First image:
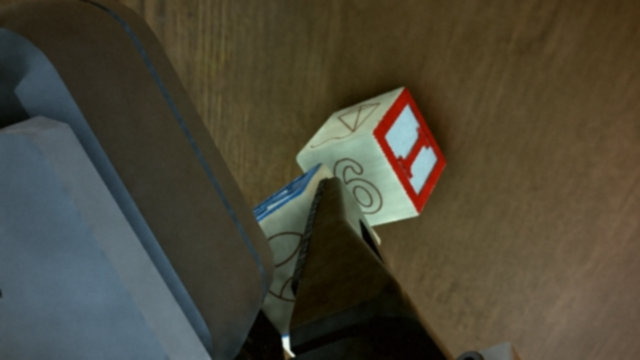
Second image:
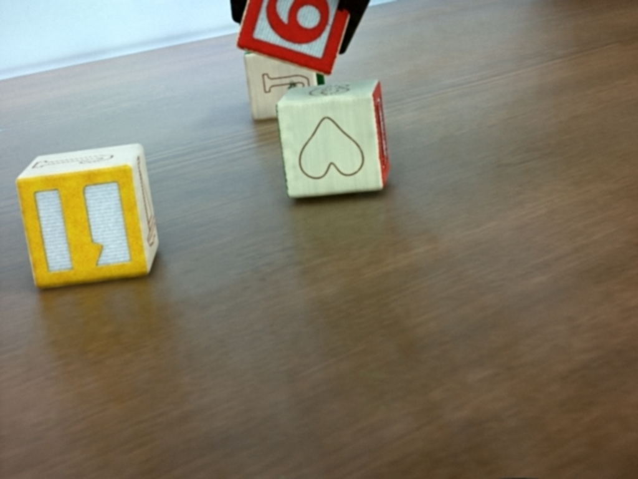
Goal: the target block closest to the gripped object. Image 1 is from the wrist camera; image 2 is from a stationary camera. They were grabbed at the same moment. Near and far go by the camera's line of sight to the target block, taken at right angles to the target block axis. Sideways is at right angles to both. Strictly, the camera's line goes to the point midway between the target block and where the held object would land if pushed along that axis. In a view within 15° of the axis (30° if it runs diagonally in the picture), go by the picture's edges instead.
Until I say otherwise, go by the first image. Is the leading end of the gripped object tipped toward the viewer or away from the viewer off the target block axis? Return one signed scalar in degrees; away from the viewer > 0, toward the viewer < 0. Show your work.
If it were straight, the gripped object would be seen about 48° from end-on
It's seen about 23° from end-on
Its rear end leans 48 - 23 = 25° toward the viewer, so its leading end points away from the viewer
Final answer: 25
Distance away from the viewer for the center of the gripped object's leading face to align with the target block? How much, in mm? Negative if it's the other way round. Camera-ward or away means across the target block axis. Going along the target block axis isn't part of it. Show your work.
The first image: leading end at (313, 226), target block at (355, 187)
The second image: leading end at (281, 62), target block at (328, 90)
Let g be the gap along the axis, d the offset away from the first image's camera, and s the offset to the right in the first image
s ≈ -3.4 mm
In the first image it looks 17.0 mm out along the axis: 0.67 g + 0.74 d + 0.01 s = 17.0
In the second image it looks 10.3 mm out along the axis: 0.99 g - 0.06 d - 0.13 s = 10.3
Solving: g = 10.8 mm, d = 13.3 mm
Final answer: -13.3
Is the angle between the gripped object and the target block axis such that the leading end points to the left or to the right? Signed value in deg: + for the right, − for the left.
-3
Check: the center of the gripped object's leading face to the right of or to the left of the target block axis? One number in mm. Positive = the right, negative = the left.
-3.4
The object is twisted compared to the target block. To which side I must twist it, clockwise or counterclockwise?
Clockwise
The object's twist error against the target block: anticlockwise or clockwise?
The twist error is anticlockwise.
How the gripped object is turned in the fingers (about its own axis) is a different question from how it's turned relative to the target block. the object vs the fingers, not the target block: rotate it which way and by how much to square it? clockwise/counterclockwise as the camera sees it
clockwise, 9°
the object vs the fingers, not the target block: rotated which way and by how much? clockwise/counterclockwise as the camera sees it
counterclockwise, 9°
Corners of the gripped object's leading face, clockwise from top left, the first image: (245, 213), (323, 159), (382, 240), (303, 289)
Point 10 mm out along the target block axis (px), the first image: (341, 206)
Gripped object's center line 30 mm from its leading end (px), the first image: (292, 267)
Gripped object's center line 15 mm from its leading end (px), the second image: (295, 14)
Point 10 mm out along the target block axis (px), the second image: (325, 58)
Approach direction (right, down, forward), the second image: [0.12, 0.96, 0.25]
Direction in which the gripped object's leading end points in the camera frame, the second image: [-0.29, 0.95, 0.12]
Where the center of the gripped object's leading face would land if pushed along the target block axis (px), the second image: (285, 96)
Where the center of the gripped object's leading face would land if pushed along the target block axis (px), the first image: (327, 206)
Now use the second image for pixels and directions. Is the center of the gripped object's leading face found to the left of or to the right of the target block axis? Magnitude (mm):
Left, 13.6 mm
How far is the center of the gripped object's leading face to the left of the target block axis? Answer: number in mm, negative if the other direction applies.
13.6
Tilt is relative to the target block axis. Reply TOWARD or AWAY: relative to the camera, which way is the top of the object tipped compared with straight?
AWAY
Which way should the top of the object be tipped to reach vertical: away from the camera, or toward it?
toward
